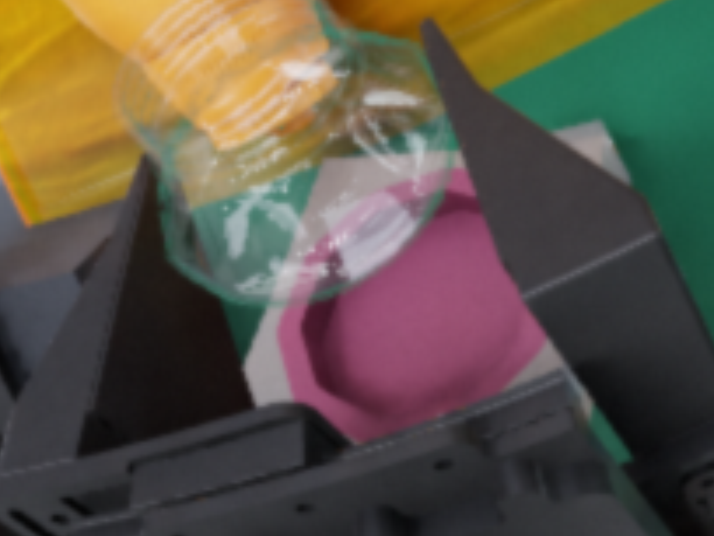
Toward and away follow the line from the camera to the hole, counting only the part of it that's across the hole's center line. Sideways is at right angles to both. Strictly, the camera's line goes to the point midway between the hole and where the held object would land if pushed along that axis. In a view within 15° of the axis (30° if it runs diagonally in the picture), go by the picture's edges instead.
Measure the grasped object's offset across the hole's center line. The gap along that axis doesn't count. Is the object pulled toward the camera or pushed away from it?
pulled

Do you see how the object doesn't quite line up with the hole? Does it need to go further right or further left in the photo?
It needs to go further left.

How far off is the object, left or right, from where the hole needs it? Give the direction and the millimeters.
4 mm right

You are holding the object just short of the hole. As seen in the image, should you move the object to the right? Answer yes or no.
No

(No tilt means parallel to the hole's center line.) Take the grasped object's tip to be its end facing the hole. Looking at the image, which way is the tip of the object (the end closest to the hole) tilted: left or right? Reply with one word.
left
